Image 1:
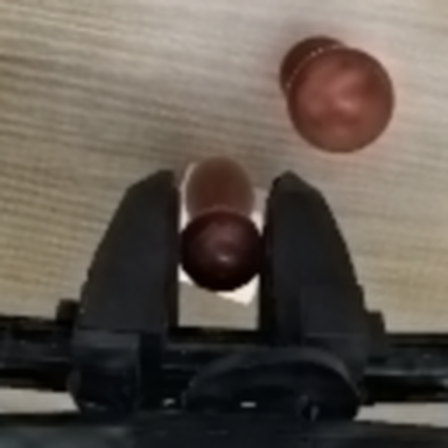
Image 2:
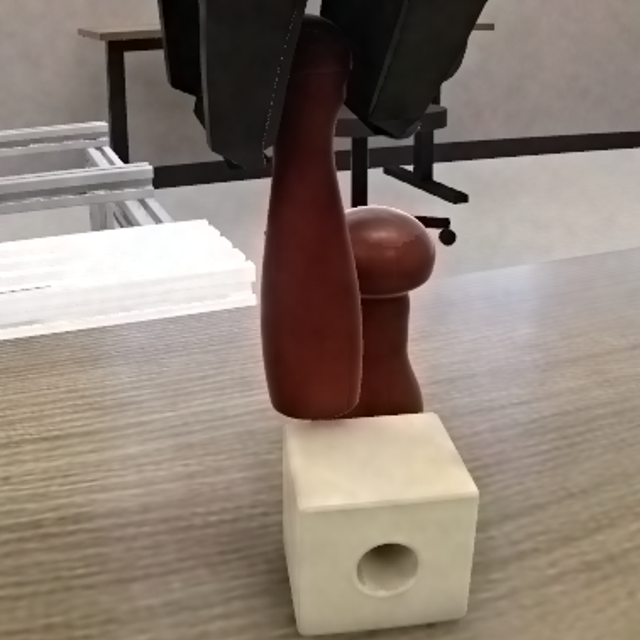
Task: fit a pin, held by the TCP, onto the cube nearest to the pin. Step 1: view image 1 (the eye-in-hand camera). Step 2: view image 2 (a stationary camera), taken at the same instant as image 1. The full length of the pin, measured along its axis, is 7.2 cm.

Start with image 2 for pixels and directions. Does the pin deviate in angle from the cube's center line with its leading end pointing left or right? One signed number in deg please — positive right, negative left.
2

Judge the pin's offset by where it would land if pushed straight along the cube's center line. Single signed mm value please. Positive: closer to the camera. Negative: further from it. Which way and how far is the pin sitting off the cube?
-16.9

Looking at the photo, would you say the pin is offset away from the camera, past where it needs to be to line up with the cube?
Yes

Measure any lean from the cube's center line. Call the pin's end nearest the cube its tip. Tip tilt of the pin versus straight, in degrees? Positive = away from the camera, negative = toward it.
-2°

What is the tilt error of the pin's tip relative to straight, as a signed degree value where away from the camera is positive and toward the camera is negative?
-2°
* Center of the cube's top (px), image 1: x=220, y=248
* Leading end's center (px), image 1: x=219, y=183
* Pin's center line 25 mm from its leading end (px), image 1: x=219, y=204
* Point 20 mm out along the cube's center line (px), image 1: x=222, y=273
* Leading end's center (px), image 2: x=314, y=402
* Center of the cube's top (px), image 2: x=375, y=453
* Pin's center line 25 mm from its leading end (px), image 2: x=309, y=277
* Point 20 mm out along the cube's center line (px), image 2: x=377, y=349
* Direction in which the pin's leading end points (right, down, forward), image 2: [0.04, 0.96, 0.27]
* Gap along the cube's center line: 1.2 mm
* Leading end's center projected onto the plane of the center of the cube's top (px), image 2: x=315, y=407
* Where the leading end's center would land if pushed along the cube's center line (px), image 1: x=219, y=182
